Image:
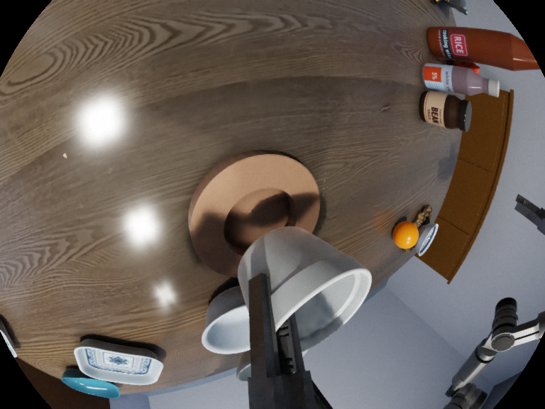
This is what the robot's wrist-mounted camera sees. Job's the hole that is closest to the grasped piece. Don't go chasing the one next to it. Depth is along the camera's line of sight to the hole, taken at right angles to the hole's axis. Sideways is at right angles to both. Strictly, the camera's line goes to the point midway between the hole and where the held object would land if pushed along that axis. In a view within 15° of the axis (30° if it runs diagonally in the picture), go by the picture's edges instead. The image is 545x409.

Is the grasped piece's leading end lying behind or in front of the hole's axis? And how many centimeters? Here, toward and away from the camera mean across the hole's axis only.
0.6 cm behind
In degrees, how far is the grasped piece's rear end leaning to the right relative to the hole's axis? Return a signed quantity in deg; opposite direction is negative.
1
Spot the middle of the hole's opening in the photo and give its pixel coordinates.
(262,225)
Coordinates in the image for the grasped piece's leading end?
(276,261)
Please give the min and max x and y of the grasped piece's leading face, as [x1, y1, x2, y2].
[237, 225, 311, 291]
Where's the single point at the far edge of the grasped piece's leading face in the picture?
(291,279)
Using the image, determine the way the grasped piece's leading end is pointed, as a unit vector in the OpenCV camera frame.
[-0.46, -0.41, 0.79]
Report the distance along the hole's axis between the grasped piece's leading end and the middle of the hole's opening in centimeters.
4.1 cm
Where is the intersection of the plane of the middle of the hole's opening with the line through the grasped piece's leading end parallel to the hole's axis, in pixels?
(257,235)
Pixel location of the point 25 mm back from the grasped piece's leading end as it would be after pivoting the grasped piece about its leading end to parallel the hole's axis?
(292,281)
